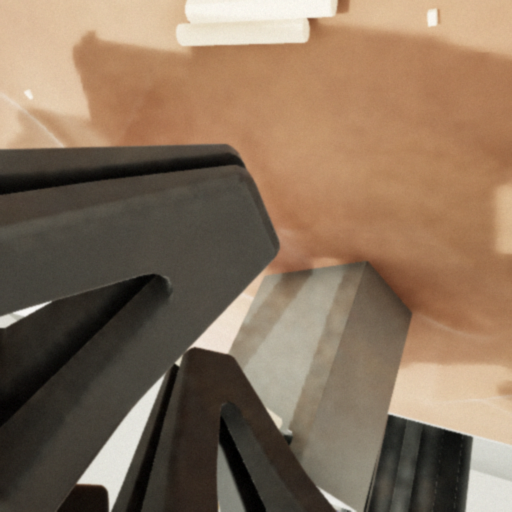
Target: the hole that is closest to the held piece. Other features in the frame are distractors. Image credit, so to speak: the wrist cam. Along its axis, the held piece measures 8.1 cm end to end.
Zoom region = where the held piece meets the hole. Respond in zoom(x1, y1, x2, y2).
zoom(230, 390, 330, 490)
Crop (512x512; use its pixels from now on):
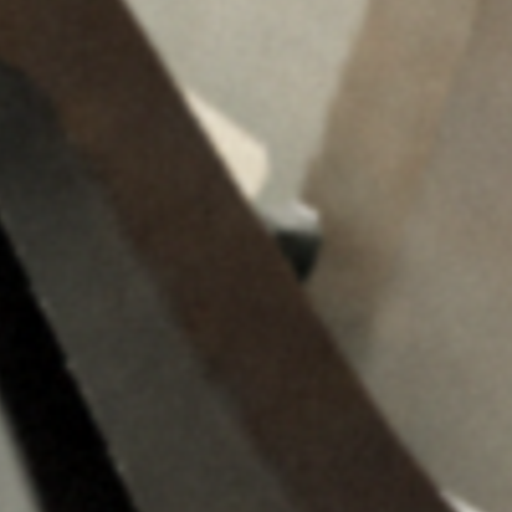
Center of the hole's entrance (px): (270, 256)
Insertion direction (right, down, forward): [0.64, 0.61, 0.47]
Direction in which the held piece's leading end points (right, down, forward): [0.72, 0.63, 0.29]
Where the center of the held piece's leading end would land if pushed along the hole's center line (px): (295, 223)
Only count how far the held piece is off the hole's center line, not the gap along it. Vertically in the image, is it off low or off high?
High
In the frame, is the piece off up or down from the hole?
up
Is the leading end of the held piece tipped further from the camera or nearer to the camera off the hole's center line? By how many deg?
Nearer, 11.3°
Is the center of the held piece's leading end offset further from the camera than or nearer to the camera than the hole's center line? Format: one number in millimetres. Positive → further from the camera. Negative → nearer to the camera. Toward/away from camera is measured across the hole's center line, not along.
0
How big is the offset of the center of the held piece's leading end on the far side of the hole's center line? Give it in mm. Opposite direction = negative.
0
